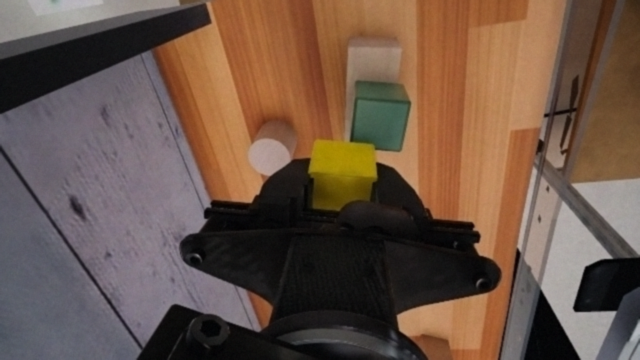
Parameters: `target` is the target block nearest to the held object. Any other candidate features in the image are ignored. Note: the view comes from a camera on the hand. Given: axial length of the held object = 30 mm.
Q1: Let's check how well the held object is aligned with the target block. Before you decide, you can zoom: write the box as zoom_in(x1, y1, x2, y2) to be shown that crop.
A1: zoom_in(260, 40, 480, 260)
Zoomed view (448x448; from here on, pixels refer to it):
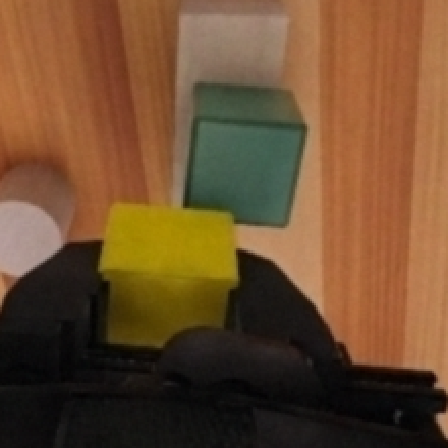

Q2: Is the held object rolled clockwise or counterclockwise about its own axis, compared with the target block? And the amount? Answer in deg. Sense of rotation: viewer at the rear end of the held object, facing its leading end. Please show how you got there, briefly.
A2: Across its leading end, its midline runs from [109, 250] to [225, 260]
Matched to the target block, that would run from [109, 250] to [225, 260]
So it's rolled about 0°
Answer: 0°

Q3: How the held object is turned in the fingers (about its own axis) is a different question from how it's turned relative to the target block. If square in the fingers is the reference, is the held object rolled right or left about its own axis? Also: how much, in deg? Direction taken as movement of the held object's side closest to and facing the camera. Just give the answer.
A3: Right, 1°

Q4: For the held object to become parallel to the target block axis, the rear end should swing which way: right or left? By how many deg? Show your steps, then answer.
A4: Leading end at [167, 255]
30 mm back along its center line: [163, 328]
If it were straight, that would be at [162, 326]
The difference has a component of 0.4 px right
At about 4.75 px/mm, that's 0.4 / 4.75 = 0.1 mm
Its rear end leans asin(0.1 / 30) = 0° that way
Answer: 0°

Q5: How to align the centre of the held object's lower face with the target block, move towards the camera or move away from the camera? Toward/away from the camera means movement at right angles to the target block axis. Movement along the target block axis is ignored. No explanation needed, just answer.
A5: Towards

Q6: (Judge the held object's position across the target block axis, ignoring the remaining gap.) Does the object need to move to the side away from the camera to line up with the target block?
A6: No

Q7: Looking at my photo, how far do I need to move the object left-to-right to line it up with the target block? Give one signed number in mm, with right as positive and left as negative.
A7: +19.1 mm

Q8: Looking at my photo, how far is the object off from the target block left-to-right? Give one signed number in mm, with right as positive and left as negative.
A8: -19.1 mm

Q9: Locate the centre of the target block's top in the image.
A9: [242, 175]

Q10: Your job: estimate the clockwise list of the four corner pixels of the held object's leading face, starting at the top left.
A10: [111, 199], [233, 209], [218, 306], [107, 296]

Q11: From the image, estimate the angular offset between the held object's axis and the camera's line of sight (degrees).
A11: 31°

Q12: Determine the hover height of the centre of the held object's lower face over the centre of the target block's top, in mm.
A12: 15.3 mm

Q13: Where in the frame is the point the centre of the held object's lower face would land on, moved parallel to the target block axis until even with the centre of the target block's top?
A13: [169, 226]
